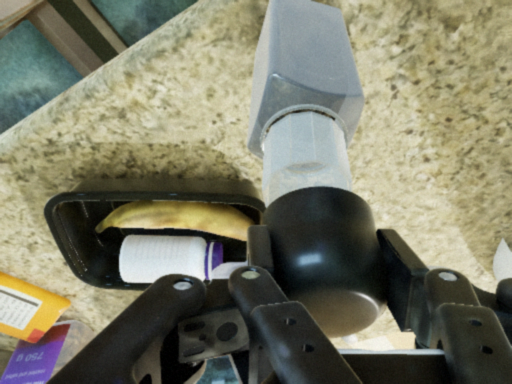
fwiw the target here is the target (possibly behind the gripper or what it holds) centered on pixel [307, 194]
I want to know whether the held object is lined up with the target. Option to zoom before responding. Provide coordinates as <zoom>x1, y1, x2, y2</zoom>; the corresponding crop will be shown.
<zoom>180, 90, 460, 370</zoom>
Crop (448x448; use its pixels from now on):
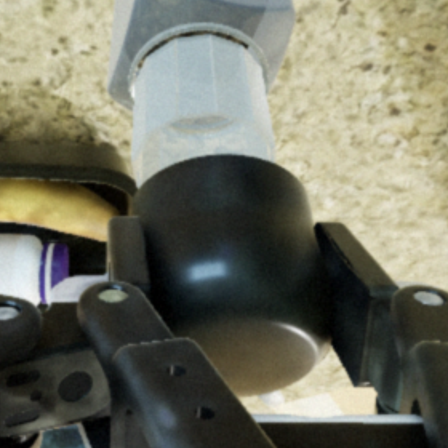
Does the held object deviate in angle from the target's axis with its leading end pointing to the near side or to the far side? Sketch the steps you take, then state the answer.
If it were straight, the held object would be seen about 48° from end-on
It's seen about 52° from end-on
Its rear end leans 52 - 48 = 4° to the far side, so its leading end points to the near side
Answer: Near side
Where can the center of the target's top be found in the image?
(204, 167)
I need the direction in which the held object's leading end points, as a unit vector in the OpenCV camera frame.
[0.02, -0.74, 0.67]
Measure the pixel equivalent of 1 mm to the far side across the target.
2.6
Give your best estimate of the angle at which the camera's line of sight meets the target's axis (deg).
44°
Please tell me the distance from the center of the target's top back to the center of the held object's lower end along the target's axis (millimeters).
18.2 mm
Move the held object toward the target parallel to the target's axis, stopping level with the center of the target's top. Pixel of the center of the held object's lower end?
(214, 166)
